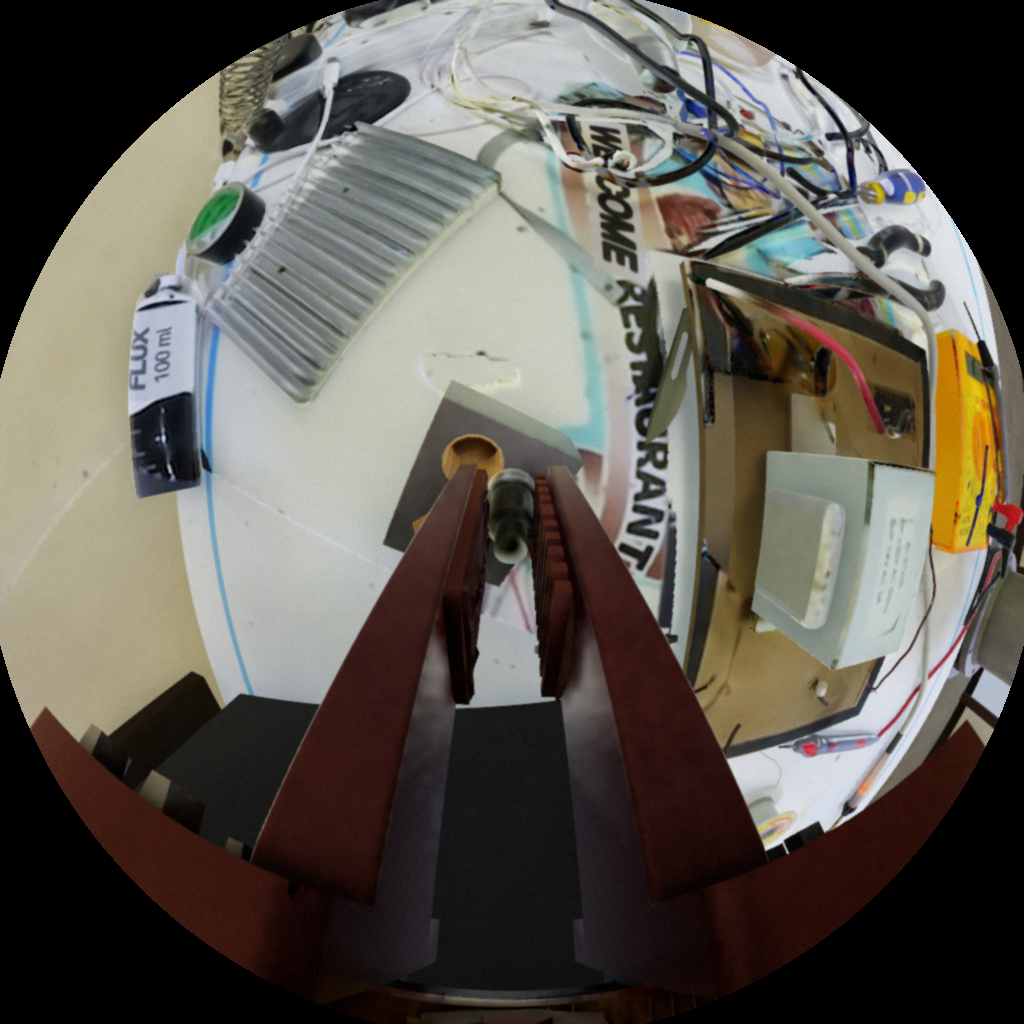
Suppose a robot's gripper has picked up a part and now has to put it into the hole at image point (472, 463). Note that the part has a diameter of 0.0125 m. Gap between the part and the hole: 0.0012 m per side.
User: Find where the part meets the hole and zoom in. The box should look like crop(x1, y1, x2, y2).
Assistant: crop(390, 400, 590, 600)
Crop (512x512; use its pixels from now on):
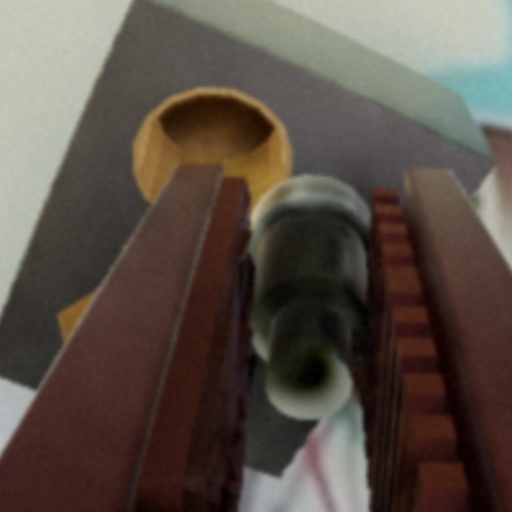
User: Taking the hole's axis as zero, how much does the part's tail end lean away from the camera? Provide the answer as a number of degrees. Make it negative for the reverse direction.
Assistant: -3
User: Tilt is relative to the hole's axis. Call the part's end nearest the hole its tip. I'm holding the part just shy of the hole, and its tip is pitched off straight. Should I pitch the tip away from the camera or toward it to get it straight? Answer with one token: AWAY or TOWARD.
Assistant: TOWARD
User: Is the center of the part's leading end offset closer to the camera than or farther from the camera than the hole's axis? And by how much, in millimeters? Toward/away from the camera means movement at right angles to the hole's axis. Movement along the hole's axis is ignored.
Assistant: Farther, 6 mm
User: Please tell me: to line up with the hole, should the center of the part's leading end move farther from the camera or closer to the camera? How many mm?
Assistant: Closer, 6 mm
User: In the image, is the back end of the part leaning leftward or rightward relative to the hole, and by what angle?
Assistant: Leftward, 4°
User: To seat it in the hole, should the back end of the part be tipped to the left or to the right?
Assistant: right
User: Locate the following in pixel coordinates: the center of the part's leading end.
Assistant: (312, 227)
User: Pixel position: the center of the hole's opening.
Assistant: (212, 162)
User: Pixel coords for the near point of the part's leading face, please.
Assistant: (313, 170)
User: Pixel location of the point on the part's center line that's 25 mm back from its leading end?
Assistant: (309, 364)
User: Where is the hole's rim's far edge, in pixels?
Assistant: (214, 227)
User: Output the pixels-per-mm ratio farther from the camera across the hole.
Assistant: 8.8
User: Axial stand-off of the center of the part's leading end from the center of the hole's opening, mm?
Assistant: 3 mm
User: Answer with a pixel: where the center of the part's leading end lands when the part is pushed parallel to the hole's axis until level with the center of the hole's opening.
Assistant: (310, 215)
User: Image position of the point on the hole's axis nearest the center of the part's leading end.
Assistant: (211, 173)
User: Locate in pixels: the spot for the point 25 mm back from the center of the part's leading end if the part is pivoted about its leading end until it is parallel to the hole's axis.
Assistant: (328, 378)
